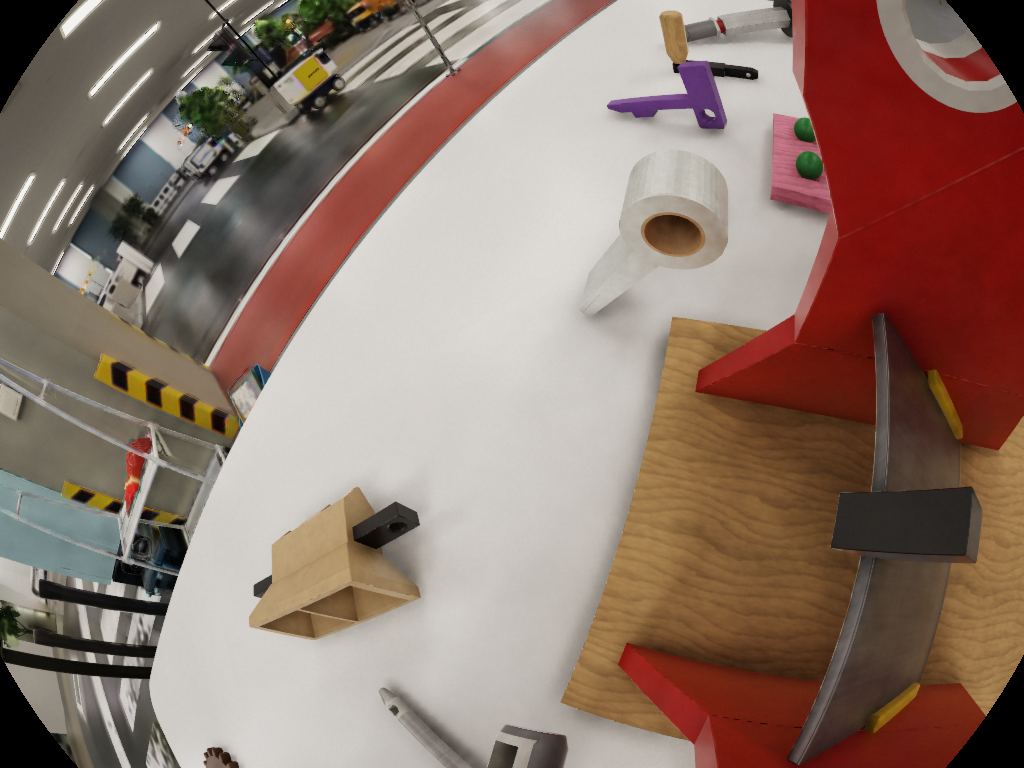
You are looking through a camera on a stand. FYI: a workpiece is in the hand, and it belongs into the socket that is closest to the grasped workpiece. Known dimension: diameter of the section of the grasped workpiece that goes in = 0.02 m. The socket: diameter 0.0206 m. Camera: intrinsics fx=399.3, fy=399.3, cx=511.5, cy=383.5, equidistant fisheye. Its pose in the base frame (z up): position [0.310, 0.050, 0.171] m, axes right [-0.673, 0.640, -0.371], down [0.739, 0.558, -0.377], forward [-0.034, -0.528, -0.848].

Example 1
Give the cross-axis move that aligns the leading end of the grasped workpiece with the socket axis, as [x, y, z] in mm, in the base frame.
[0.1, -0.2, -0.7]
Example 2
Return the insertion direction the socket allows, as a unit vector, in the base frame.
[-0.89, -0.46, 0.00]
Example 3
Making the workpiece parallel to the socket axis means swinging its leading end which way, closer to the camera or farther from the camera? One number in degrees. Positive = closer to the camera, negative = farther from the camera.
28.3
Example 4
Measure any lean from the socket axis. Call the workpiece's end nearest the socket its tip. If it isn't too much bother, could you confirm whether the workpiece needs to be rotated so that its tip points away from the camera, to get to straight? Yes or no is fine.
No
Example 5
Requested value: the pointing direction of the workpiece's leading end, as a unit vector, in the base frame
[-0.68, -0.59, -0.44]
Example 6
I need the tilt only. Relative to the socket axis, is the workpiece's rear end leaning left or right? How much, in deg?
Right, 8.6°
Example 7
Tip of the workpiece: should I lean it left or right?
Right.
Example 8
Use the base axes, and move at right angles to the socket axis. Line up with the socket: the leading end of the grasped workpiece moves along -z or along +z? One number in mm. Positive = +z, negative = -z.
-0.7
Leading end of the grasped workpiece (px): (535, 730)
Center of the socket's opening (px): (672, 235)
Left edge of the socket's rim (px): (644, 230)
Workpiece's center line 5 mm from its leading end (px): (531, 745)
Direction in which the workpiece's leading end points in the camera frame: [0.24, -0.66, 0.71]
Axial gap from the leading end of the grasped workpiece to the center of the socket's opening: 159.8 mm
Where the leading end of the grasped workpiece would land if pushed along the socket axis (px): (673, 234)
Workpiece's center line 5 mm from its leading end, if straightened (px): (529, 743)
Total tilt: 29.5°
